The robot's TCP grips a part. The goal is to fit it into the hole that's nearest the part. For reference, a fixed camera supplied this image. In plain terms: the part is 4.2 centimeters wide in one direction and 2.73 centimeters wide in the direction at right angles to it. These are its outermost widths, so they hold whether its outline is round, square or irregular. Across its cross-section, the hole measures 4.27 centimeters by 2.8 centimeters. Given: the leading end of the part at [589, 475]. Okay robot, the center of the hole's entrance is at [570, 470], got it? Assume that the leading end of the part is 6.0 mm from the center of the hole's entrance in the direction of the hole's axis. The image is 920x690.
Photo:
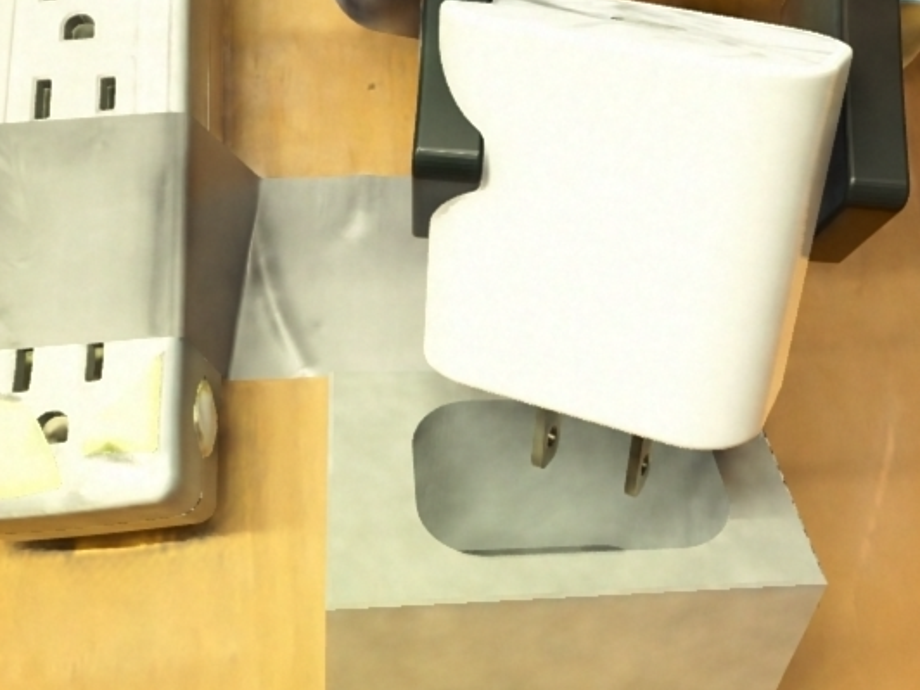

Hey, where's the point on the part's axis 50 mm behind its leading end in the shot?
[639, 93]

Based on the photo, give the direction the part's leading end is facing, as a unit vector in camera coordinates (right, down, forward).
[-0.11, 0.90, 0.43]

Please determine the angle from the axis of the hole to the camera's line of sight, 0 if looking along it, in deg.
43.5°

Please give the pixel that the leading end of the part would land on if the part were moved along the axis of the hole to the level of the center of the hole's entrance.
[582, 506]

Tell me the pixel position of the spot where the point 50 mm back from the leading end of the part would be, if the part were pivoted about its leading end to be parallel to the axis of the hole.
[668, 137]

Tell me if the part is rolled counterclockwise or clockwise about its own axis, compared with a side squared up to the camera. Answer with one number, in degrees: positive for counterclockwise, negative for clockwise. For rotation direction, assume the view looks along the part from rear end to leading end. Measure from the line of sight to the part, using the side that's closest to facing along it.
-16.6

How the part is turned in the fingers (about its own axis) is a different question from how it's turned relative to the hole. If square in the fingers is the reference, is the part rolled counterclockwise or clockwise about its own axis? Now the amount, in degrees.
clockwise, 26.4°

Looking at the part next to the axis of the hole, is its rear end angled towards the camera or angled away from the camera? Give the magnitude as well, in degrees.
away, 12.9°

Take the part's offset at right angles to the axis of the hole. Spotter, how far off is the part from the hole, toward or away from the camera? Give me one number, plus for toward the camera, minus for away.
+5.9 mm

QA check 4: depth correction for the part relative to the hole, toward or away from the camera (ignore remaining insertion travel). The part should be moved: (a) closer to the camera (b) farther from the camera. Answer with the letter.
b

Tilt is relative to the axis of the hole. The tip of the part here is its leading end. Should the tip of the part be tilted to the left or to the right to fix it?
The tip should be tilted to the left.

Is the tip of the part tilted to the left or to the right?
The tip is tilted to the right.

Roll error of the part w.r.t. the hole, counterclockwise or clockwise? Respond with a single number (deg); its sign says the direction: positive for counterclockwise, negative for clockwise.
-32.8

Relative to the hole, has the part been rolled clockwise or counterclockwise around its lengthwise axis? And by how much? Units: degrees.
clockwise, 32.8°
